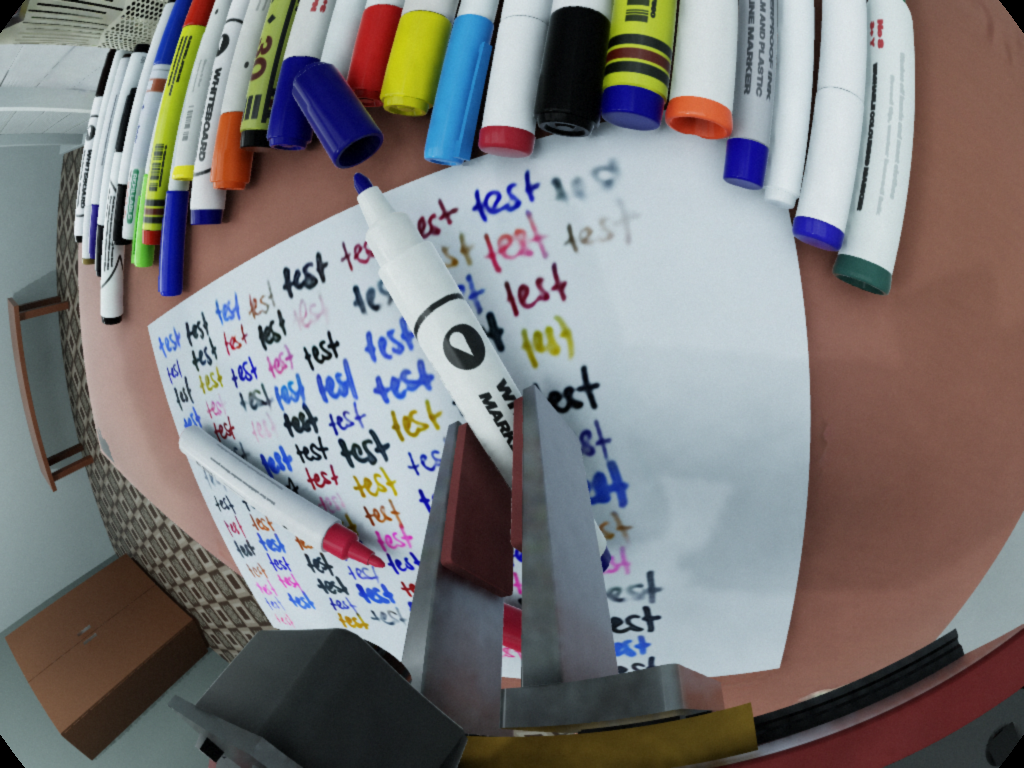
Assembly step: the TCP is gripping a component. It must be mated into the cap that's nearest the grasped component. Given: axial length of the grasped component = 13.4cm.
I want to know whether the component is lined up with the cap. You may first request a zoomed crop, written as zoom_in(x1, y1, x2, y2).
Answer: zoom_in(240, 90, 430, 280)
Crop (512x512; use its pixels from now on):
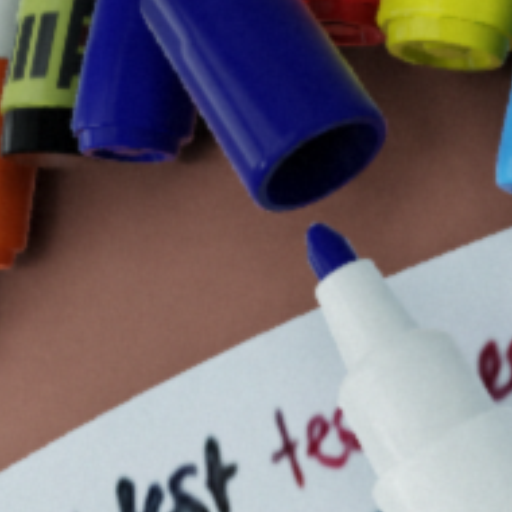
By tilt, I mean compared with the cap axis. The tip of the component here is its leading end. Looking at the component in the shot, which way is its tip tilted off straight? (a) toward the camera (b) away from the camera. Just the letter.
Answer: a
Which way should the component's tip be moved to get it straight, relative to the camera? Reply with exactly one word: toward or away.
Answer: away
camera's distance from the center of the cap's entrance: 13.0 cm
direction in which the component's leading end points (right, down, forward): [-0.49, -0.84, -0.23]
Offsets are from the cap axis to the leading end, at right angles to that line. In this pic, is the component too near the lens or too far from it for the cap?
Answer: Too near
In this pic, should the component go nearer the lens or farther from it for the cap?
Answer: Farther
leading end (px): [312, 223]
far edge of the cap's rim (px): [335, 187]
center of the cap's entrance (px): [322, 164]
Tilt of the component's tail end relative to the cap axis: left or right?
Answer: left
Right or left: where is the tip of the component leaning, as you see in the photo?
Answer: right
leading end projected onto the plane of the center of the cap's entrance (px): [269, 155]
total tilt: 4°
